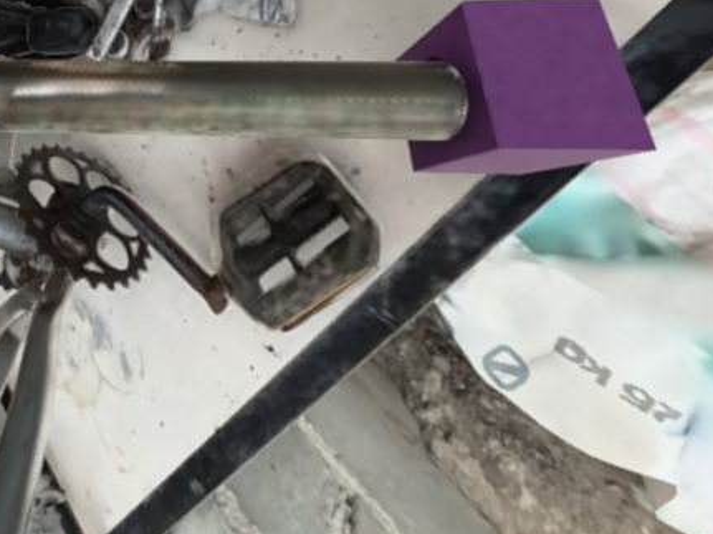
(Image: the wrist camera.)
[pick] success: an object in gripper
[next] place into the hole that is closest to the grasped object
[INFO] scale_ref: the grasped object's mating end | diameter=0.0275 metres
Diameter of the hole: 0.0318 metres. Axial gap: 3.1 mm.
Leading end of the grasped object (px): [441, 100]
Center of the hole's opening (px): [434, 98]
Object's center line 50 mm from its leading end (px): [294, 99]
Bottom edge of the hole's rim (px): [435, 141]
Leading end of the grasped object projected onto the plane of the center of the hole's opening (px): [451, 100]
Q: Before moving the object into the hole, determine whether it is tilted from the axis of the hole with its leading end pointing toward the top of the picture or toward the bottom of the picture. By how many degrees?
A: Down, 0.8°
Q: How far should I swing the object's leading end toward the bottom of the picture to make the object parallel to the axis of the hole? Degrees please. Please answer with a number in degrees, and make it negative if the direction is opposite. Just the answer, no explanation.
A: -0.8
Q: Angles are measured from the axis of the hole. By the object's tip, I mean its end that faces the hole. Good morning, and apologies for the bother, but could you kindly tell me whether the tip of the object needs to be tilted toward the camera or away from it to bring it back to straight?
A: Toward
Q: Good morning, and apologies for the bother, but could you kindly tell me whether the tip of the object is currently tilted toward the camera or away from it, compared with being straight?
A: Away
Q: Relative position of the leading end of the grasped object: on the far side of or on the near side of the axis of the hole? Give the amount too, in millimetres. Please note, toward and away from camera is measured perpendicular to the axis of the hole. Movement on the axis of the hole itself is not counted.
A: Near side, 10.6 mm
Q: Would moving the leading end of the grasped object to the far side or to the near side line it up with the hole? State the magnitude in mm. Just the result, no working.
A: Far side, 10.6 mm
